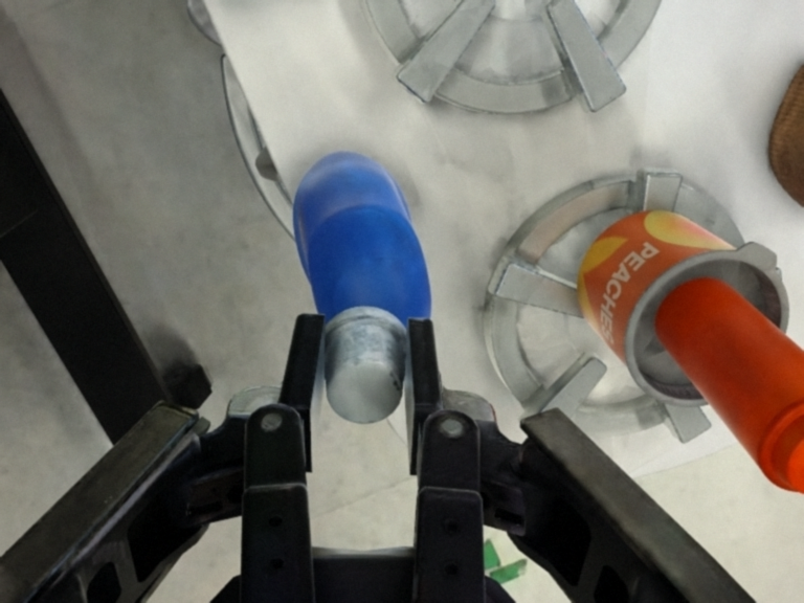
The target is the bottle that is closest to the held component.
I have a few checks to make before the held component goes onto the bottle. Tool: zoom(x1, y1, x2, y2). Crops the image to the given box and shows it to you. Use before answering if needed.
zoom(270, 260, 470, 460)
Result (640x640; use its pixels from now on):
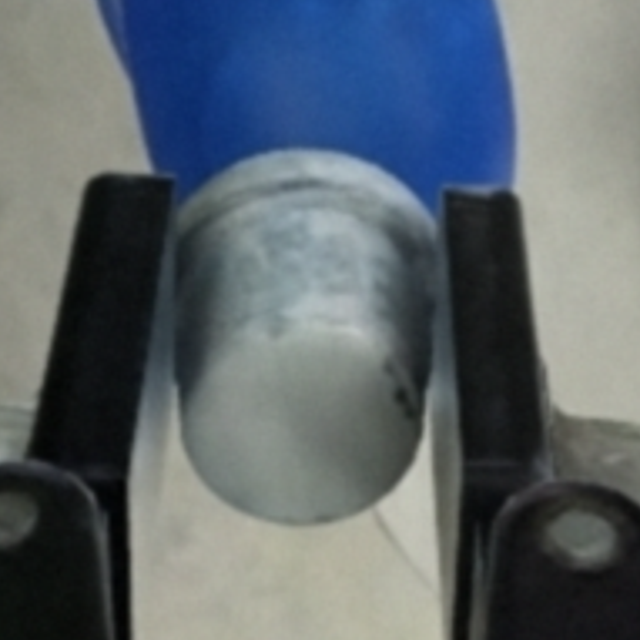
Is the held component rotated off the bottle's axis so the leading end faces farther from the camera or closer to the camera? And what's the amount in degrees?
Closer, 4.3 degrees
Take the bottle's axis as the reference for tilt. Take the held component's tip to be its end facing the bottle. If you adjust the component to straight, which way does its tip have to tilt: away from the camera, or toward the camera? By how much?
Away from the camera, 4.3 degrees
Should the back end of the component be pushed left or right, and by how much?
Right, 6.5°
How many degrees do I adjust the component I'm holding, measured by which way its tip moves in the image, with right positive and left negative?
-6.5°
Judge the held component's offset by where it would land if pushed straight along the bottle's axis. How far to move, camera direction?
4 mm away from the camera.
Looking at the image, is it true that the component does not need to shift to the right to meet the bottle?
No
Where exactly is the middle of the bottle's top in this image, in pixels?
x=350, y=184
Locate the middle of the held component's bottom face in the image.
x=303, y=279
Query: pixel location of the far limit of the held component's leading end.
x=337, y=401
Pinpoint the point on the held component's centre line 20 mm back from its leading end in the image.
x=302, y=399
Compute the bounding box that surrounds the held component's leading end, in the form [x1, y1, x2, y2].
[156, 147, 449, 404]
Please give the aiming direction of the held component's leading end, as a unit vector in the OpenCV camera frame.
[-0.04, -0.42, 0.91]
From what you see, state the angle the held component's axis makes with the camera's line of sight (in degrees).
28.4 degrees
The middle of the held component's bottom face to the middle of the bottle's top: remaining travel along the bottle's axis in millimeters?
30 mm
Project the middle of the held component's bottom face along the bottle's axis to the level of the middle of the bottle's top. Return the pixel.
x=276, y=160
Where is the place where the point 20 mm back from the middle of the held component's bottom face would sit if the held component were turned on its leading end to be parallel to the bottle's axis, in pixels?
x=325, y=376
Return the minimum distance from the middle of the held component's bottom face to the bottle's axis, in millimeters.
8 mm
